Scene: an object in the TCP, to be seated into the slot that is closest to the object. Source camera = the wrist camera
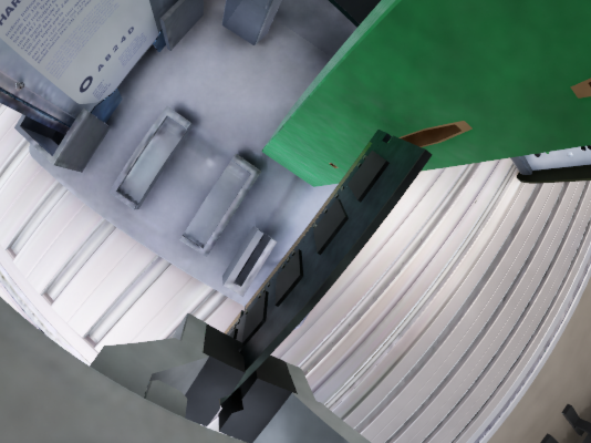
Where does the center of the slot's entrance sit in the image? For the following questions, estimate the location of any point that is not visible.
(417, 140)
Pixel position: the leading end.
(399, 138)
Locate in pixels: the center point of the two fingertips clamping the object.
(229, 360)
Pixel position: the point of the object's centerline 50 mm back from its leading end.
(264, 313)
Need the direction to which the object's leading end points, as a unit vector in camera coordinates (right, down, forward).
[0.58, -0.80, -0.15]
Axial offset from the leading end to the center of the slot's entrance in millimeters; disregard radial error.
8 mm
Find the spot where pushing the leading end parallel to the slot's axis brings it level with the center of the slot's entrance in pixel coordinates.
(415, 108)
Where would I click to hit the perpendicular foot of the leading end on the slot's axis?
(403, 166)
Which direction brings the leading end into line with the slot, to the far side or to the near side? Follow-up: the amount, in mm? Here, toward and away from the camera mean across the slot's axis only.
Far side, 13 mm
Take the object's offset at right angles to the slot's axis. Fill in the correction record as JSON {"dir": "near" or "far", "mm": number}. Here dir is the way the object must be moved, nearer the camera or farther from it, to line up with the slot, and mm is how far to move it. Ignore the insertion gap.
{"dir": "far", "mm": 13}
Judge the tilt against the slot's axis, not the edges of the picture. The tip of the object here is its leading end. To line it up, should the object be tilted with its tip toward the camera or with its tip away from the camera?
Tilt it 20° with its tip away from the camera.
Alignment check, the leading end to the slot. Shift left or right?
Right
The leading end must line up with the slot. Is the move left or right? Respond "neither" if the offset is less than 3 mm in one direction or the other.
Right
